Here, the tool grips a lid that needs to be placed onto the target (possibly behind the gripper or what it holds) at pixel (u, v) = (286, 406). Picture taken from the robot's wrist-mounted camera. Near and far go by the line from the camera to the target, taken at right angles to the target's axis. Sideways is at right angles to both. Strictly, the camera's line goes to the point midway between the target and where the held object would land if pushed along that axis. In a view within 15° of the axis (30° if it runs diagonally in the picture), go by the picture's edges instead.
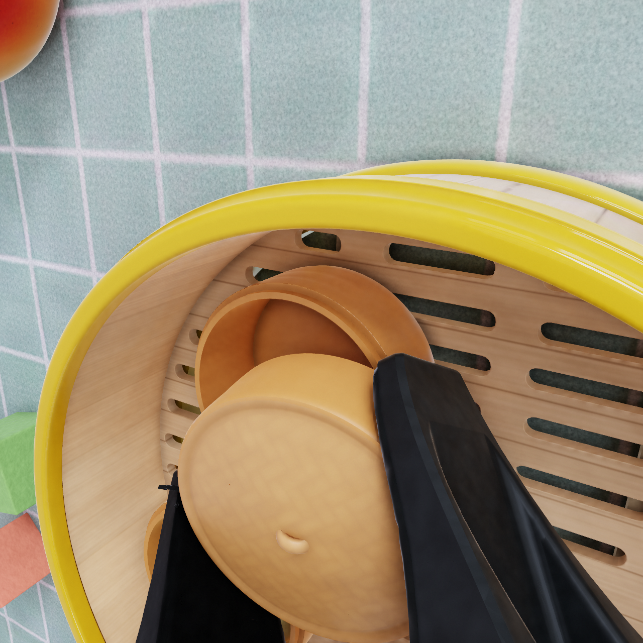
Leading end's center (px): (336, 475)
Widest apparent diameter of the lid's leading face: 278 px
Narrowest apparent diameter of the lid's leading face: 198 px
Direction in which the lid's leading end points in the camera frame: [0.42, -0.39, 0.82]
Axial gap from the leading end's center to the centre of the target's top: 8 mm
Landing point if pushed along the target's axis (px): (351, 458)

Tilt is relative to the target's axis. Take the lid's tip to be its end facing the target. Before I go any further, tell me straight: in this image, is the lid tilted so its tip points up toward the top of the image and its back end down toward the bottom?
Yes

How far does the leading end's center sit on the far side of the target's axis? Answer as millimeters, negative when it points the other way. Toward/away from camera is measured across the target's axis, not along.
-5
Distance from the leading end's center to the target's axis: 20 mm
